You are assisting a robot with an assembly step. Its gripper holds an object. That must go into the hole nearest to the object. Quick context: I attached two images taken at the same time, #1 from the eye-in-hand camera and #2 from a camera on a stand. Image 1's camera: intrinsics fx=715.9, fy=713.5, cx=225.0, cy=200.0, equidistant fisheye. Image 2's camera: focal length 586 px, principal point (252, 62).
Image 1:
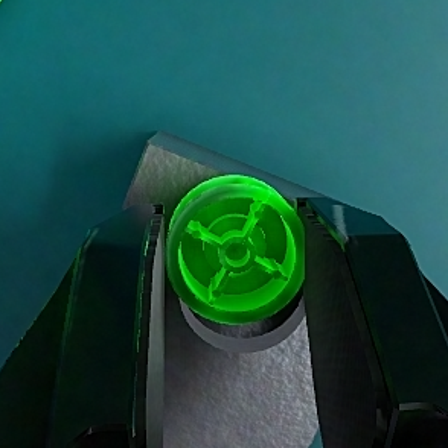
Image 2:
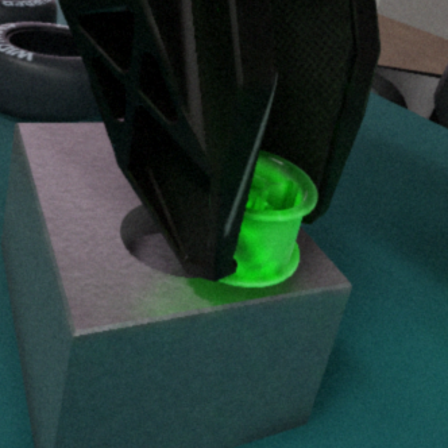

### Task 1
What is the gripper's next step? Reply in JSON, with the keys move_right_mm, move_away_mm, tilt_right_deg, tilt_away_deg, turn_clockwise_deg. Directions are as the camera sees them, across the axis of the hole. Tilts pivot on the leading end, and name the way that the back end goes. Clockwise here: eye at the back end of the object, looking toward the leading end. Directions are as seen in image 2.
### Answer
{"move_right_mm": -8.9, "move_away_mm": 4.0, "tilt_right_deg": 0, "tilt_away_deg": 2, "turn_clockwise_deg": 0}
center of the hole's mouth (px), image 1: (245, 291)
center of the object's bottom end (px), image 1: (233, 239)
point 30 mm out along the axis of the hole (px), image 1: (255, 358)
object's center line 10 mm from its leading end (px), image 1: (236, 252)
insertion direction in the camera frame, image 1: [-0.02, -0.15, 0.99]
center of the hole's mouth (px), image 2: (184, 234)
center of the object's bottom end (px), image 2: (237, 244)
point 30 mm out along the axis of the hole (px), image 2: (220, 71)
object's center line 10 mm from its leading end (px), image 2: (251, 191)
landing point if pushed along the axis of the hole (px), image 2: (233, 261)
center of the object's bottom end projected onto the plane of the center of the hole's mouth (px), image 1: (232, 235)
